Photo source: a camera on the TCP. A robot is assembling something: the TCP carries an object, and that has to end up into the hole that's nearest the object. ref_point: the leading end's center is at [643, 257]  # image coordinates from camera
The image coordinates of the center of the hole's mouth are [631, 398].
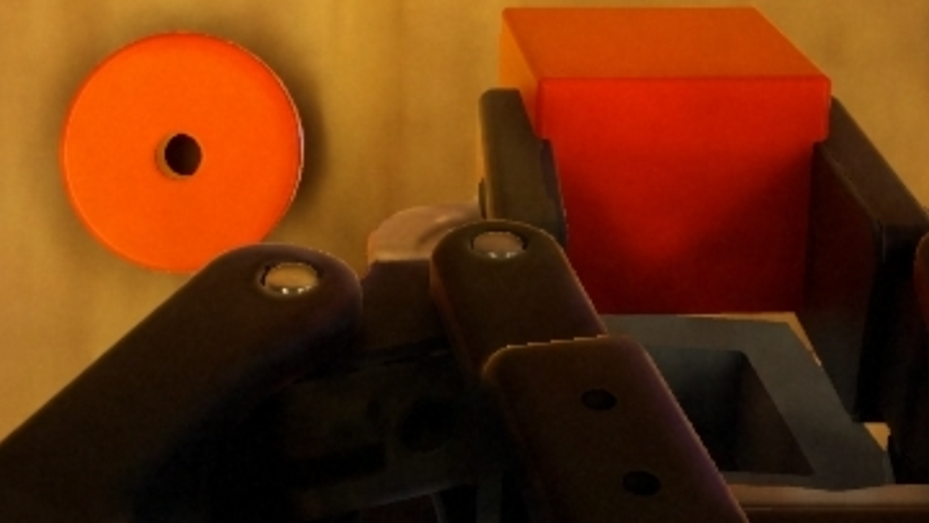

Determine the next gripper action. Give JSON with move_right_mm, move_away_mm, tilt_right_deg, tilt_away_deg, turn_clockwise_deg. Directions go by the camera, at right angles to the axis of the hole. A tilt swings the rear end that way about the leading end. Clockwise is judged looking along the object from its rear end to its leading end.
{"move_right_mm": 0.4, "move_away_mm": -7.5, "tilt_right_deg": 3, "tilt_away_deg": 6, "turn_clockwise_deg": 2}
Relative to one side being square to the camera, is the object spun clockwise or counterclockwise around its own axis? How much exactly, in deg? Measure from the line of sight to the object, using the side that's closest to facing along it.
Counterclockwise, 13°
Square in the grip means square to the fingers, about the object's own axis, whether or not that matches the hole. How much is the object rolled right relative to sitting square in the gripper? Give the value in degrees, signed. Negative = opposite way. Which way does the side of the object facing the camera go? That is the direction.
2
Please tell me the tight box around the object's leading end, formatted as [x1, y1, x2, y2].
[495, 205, 819, 320]
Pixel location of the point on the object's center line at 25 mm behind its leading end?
[654, 63]
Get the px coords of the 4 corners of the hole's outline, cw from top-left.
[475, 334], [742, 350], [822, 476], [493, 457]
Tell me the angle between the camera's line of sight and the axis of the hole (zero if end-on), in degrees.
67°
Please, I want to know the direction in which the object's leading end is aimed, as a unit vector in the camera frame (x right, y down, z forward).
[-0.01, 0.96, 0.27]
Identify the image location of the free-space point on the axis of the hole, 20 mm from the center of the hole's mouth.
[648, 239]
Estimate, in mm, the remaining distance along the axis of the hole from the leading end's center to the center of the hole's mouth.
15.4 mm
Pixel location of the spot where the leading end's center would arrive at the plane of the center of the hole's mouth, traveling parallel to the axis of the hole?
[631, 374]
